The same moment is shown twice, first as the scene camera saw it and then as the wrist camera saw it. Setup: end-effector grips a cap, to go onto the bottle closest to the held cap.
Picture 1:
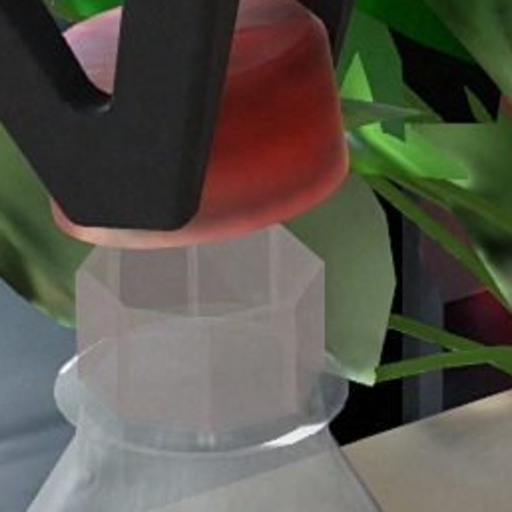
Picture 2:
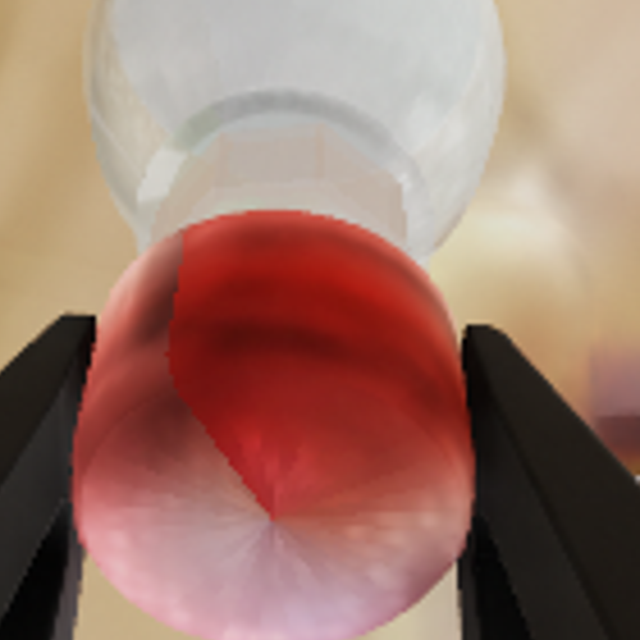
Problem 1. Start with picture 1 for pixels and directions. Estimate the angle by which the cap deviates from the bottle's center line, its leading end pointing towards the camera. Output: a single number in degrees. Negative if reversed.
4

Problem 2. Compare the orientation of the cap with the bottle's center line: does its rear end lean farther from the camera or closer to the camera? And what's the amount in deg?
farther, 4°

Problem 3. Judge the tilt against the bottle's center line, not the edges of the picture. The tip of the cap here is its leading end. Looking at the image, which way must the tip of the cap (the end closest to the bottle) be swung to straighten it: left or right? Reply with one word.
left

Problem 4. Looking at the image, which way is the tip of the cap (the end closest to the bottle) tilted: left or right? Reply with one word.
right

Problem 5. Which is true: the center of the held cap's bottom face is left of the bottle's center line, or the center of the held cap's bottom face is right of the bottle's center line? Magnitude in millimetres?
right, 0.1 mm
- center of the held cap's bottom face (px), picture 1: (200, 186)
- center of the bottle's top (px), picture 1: (200, 266)
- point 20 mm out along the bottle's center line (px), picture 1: (198, 102)
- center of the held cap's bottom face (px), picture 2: (278, 360)
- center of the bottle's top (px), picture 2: (279, 303)
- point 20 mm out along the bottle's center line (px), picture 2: (273, 432)
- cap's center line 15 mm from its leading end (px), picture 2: (274, 496)
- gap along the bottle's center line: 10.0 mm
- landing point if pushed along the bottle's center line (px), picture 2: (281, 301)
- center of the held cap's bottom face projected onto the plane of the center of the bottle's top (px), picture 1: (201, 268)
